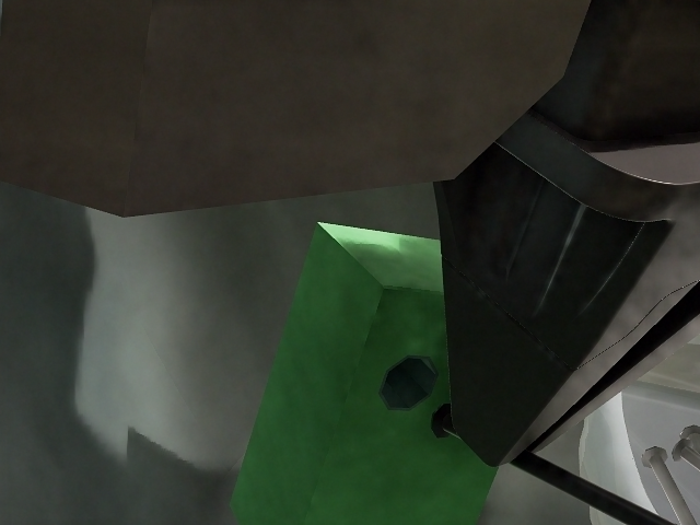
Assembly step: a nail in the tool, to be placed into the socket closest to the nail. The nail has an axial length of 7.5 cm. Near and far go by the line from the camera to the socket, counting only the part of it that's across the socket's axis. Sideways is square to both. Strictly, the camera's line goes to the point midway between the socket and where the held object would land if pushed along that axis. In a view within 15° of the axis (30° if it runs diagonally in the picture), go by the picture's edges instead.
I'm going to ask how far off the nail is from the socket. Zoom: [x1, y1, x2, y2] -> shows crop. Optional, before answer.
[280, 245, 560, 525]
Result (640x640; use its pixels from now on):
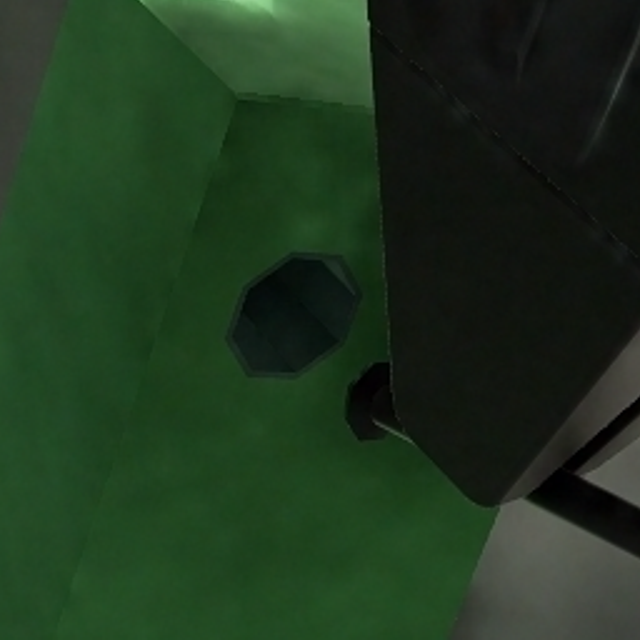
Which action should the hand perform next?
Swing the nail's back end 15.4° to the left, pivoting on its leading end. Then slide it straight in.
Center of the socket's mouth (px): (294, 316)
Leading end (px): (370, 397)
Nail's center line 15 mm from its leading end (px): (510, 468)
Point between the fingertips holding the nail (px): (489, 463)
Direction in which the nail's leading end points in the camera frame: [-0.60, -0.22, 0.77]
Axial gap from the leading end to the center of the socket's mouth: 12.2 mm
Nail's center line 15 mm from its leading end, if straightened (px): (474, 510)
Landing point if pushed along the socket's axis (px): (297, 316)
